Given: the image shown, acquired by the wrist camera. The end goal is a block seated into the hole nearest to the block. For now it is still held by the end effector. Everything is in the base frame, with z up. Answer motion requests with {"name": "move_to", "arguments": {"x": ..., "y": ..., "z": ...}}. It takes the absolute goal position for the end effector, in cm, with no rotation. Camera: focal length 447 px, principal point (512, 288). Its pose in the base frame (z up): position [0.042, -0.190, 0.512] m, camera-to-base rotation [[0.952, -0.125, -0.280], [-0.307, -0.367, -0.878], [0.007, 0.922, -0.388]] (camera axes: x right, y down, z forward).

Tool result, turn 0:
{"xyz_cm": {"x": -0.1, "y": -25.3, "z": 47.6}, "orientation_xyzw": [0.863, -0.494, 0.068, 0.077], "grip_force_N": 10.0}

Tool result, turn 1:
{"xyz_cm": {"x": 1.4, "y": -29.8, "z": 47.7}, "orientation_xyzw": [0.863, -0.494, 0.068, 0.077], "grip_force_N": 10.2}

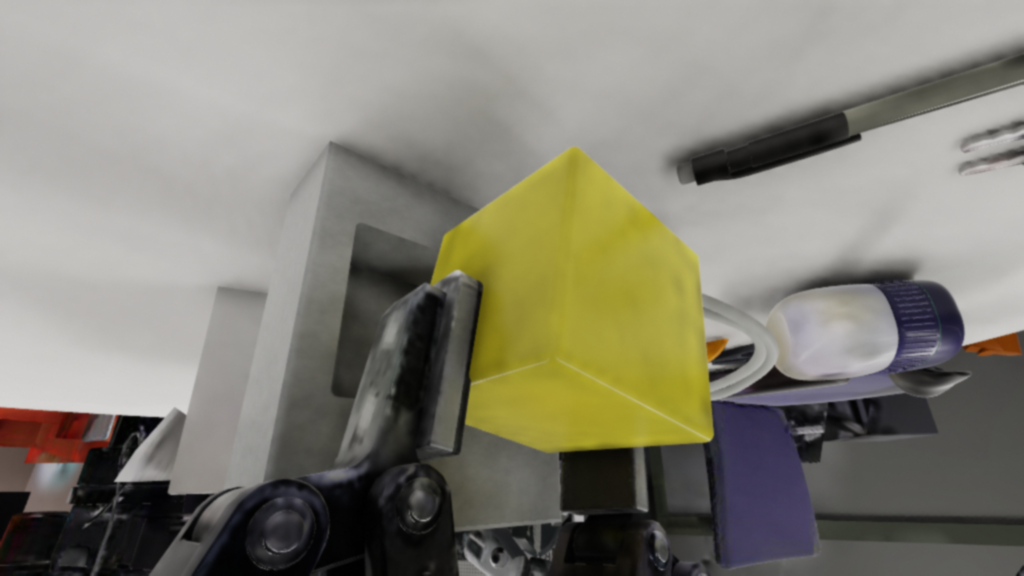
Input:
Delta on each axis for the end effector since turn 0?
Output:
{"x": 1.5, "y": -4.5, "z": 0.1}
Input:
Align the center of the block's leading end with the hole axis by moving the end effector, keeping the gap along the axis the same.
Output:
{"name": "move_to", "arguments": {"x": 0.8, "y": -28.8, "z": 46.8}}
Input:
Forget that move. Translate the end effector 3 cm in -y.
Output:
{"name": "move_to", "arguments": {"x": 1.4, "y": -32.8, "z": 47.7}}
